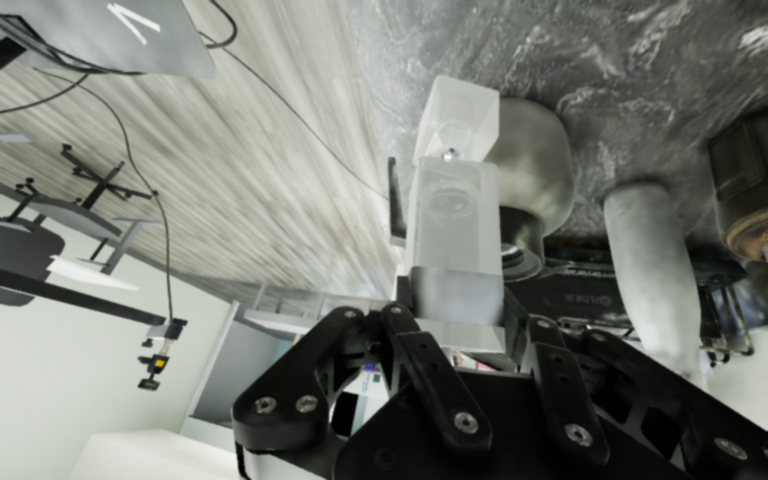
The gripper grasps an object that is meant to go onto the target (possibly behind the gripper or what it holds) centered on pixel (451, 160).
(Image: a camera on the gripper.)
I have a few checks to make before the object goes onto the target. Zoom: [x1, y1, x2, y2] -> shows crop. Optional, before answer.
[380, 130, 500, 250]
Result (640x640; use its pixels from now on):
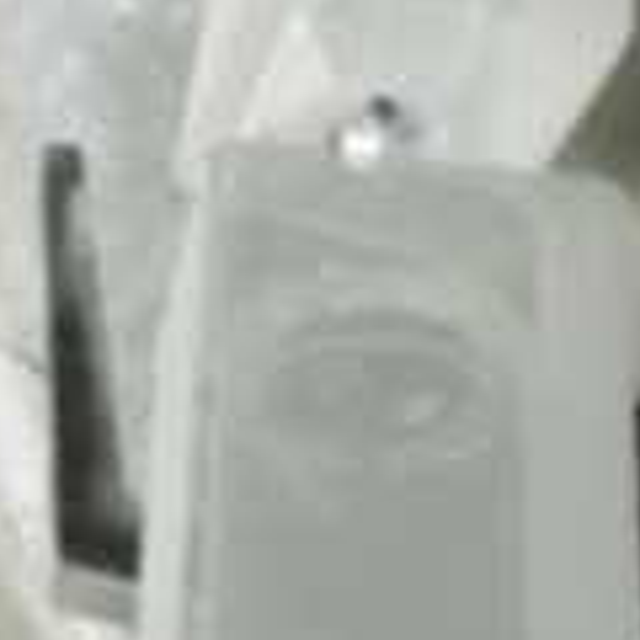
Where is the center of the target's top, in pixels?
(379, 160)
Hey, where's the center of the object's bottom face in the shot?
(367, 269)
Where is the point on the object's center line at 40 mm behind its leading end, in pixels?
(362, 567)
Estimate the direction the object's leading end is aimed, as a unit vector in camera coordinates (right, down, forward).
[0.09, -0.93, 0.36]
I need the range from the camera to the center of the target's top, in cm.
21.6 cm
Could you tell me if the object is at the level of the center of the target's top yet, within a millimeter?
No
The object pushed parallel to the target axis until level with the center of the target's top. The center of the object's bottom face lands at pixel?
(380, 159)
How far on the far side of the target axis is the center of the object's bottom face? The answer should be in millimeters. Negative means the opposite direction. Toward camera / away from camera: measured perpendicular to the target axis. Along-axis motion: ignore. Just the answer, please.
0
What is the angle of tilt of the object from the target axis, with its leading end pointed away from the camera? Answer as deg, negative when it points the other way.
-7
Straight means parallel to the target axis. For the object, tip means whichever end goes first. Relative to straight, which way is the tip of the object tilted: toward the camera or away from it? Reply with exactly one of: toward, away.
toward
